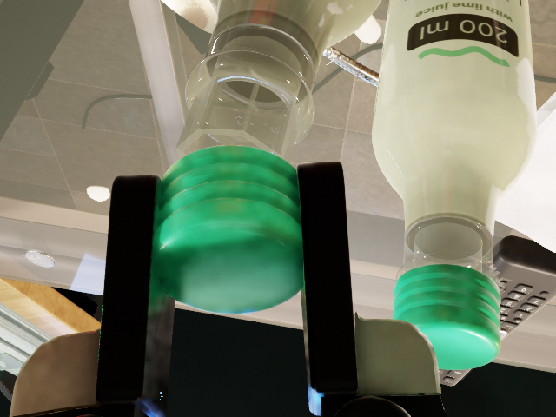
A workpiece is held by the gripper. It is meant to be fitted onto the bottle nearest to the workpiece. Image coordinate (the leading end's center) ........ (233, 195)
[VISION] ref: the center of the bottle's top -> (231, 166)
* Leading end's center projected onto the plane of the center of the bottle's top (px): (241, 168)
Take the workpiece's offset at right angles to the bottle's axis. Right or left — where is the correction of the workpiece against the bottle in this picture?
Left
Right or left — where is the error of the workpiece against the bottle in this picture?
Right
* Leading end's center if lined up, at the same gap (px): (222, 194)
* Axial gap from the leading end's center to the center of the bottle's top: 6 mm
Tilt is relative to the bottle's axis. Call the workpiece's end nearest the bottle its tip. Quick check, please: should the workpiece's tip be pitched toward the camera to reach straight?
Yes
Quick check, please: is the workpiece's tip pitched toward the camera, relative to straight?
No
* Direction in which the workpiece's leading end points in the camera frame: [-0.02, -0.76, 0.65]
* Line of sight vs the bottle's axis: 52°
